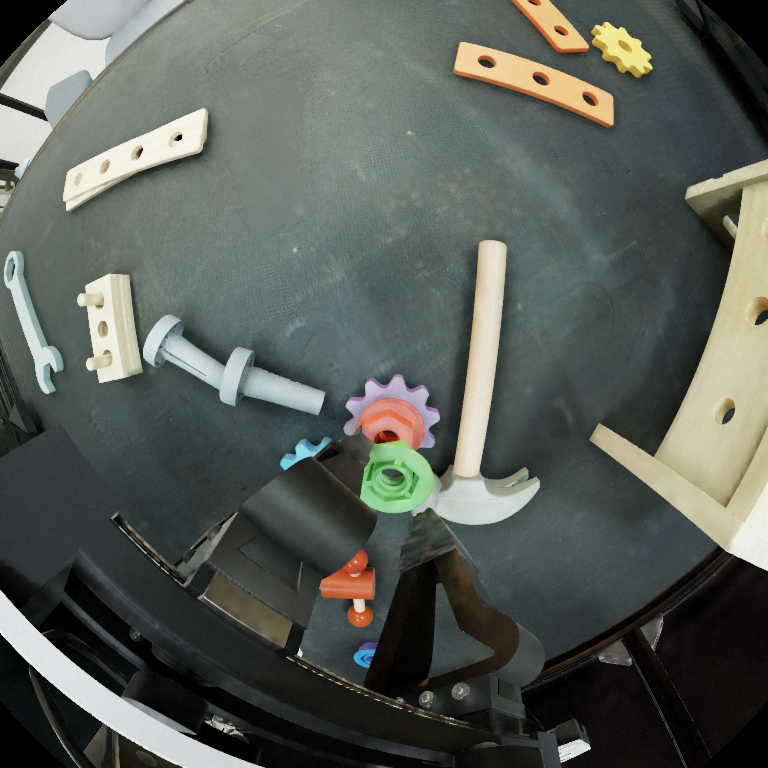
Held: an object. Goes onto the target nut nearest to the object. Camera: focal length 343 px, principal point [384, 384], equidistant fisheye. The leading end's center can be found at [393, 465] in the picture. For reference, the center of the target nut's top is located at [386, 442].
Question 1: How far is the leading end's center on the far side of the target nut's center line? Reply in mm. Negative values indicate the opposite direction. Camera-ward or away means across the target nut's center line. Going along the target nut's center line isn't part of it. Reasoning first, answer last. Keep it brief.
Leading end at [393, 465], target nut at [386, 442]
Gap along the axis ≈ 17.0 mm
Pushed straight on, it lands at [394, 450]
Its miss has a component of 7.1 px further from the camera
Scale that way ≈ 1.9 px/mm
Offset = 7.1 / 1.9 = 3.7 mm
Answer: +3.7

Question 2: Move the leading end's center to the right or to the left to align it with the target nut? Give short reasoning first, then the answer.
Leading end at [393, 465], target nut at [386, 442]
Gap along the axis ≈ 17.0 mm
Pushed straight on, it lands at [394, 450]
Its miss has a component of 8.6 px to the right
Scale that way ≈ 2.07 px/mm
Offset = 8.6 / 2.07 = 4.2 mm
Answer: left

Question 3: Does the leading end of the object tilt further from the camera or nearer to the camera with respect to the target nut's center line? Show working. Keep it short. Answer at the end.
If it were straight, the object would be seen about 26° from end-on
It's seen about 33° from end-on
Its rear end leans 33 - 26 = 7° further from the camera, so its leading end points nearer to the camera
Answer: nearer

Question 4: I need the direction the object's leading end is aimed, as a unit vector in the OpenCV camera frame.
[0.11, -0.33, 0.94]
